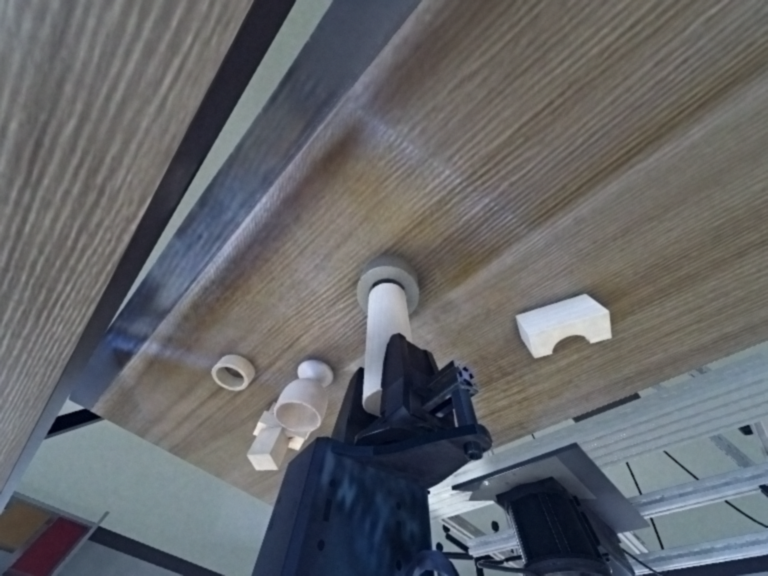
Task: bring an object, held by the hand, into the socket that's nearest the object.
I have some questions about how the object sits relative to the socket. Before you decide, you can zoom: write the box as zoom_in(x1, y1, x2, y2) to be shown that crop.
zoom_in(330, 250, 440, 360)
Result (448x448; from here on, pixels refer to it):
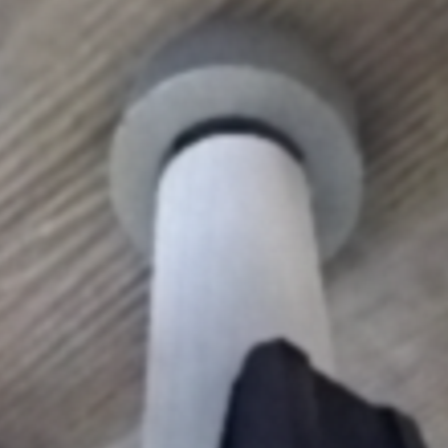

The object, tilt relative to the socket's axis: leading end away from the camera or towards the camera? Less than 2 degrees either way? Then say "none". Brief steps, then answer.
Leading end at (232, 196)
30 mm back along its center line: (237, 297)
If it were straight, that would be at (223, 280)
The difference has a component of 16.8 px away from the camera
At about 4.74 px/mm, that's 16.8 / 4.74 = 3.5 mm
Its rear end leans asin(3.5 / 30) = 7° that way, so its leading end points towards the camera
=> towards

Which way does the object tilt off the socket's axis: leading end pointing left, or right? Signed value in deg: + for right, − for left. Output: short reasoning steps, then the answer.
Leading end at (232, 196)
30 mm back along its center line: (237, 297)
If it were straight, that would be at (223, 280)
The difference has a component of 16.5 px right
At about 5.71 px/mm, that's 16.5 / 5.71 = 2.9 mm
Its rear end leans asin(2.9 / 30) = 6° that way, so its leading end points left
=> -6
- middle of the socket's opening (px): (234, 186)
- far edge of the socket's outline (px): (226, 252)
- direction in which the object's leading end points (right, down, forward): [-0.02, -0.56, 0.83]
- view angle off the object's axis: 36 degrees
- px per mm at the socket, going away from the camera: 4.3
